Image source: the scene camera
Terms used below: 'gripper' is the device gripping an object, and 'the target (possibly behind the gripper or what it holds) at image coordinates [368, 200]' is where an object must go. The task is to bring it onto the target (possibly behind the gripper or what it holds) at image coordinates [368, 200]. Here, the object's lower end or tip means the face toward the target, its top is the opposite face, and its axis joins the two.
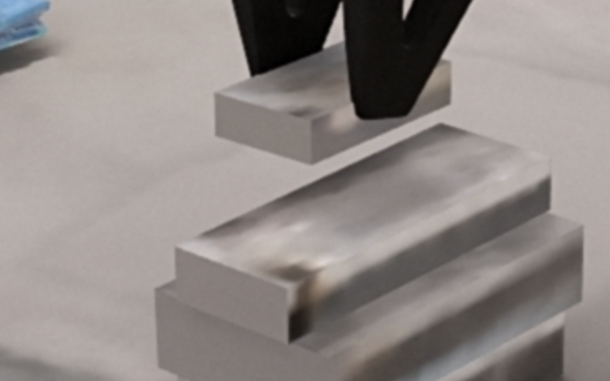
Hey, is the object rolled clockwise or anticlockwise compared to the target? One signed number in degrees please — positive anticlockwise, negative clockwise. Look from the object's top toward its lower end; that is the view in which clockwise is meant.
1.3

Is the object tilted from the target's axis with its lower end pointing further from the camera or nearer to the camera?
Nearer

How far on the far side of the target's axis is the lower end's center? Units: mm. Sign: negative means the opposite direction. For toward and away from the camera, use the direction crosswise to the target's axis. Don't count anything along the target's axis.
11.4

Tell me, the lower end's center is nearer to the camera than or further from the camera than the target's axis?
Further

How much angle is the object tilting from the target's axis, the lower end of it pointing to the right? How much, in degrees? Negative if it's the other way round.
-0.5

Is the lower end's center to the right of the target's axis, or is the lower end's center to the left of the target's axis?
Left
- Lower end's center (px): (334, 120)
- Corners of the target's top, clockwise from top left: (172, 246), (440, 121), (553, 157), (286, 289)
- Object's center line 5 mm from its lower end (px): (334, 96)
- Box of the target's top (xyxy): [172, 121, 553, 289]
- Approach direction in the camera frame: [0.04, 0.90, 0.43]
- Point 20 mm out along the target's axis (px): (367, 106)
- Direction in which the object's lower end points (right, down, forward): [0.03, 0.92, 0.40]

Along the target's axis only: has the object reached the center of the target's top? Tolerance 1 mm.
No
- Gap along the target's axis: 12.5 mm
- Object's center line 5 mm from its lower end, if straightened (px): (333, 96)
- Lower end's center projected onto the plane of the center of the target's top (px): (335, 177)
